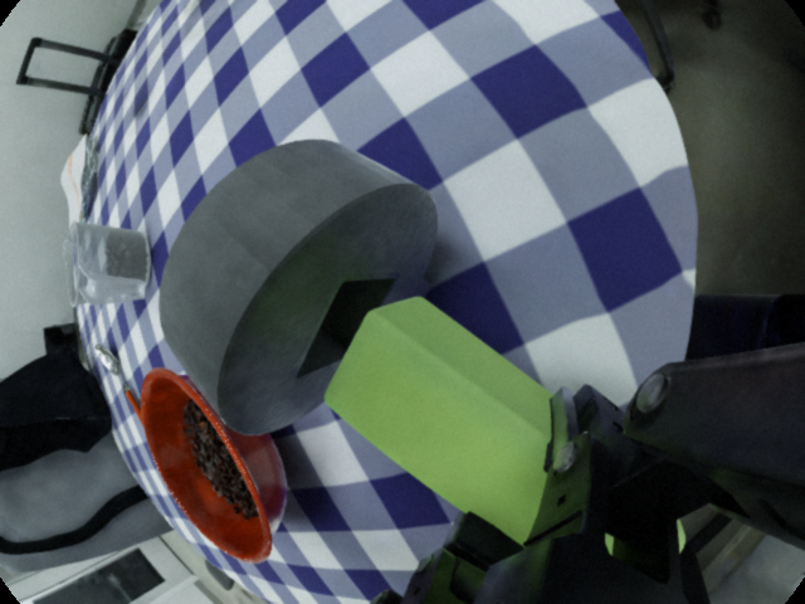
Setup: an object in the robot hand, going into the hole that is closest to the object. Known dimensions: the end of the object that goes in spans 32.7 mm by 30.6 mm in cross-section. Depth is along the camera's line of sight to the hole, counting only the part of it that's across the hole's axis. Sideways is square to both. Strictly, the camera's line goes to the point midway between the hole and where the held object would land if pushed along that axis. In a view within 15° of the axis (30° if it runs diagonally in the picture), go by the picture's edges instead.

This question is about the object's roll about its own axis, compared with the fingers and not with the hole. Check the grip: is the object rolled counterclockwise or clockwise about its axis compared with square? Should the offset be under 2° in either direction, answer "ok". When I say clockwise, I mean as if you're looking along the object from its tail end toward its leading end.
ok
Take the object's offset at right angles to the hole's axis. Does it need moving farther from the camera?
Yes.
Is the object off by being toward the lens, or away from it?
Toward the lens, 5.4 mm.
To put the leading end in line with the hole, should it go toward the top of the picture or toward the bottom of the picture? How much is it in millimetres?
0.4 mm down
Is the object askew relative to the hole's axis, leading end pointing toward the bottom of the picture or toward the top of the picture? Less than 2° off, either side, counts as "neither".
neither
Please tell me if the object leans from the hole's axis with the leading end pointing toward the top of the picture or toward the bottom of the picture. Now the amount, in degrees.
0°
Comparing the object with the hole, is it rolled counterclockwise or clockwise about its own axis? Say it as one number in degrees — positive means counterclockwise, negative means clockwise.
2
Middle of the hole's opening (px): (347, 325)
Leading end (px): (369, 341)
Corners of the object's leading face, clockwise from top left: (366, 307), (414, 292), (370, 365), (318, 397)
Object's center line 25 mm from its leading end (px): (439, 396)
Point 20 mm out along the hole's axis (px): (397, 365)
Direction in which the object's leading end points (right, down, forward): [-0.78, -0.57, 0.26]
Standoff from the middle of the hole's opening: 10.3 mm
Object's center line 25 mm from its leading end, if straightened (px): (438, 396)
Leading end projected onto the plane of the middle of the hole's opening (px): (343, 320)
